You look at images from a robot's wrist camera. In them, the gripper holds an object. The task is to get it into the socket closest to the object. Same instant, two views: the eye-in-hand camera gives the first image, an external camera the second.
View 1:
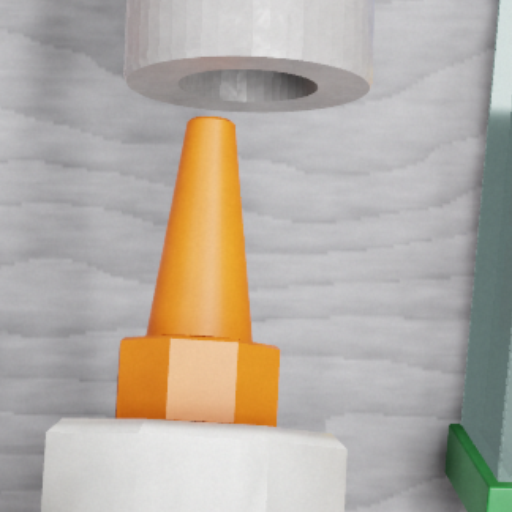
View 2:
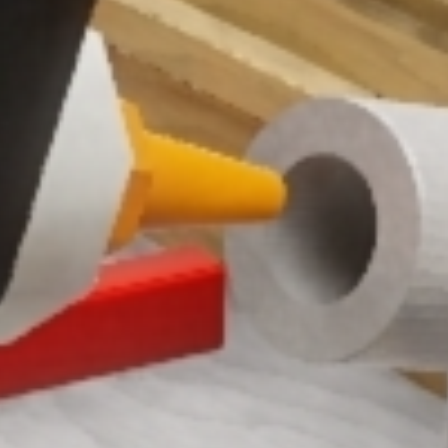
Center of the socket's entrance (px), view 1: (247, 86)
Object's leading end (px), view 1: (211, 120)
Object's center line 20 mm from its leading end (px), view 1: (198, 356)
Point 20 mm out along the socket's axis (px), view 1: (240, 318)
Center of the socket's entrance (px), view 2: (320, 229)
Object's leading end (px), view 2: (268, 196)
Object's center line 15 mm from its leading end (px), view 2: (130, 181)
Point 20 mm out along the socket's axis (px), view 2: (139, 214)
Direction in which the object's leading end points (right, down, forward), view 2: [0.68, 0.07, 0.73]
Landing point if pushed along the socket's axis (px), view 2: (298, 199)
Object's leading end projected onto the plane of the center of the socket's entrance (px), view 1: (212, 80)
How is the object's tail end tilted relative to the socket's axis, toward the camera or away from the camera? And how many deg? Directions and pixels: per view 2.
Away, 1°
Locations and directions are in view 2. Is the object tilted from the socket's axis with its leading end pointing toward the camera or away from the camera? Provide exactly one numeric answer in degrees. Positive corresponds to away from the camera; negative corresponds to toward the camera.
-1
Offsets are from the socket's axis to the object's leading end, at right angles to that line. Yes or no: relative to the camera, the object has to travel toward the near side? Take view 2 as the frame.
Yes
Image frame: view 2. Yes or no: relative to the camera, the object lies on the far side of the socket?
Yes
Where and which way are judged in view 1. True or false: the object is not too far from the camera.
True
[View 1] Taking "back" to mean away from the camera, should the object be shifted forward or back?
back
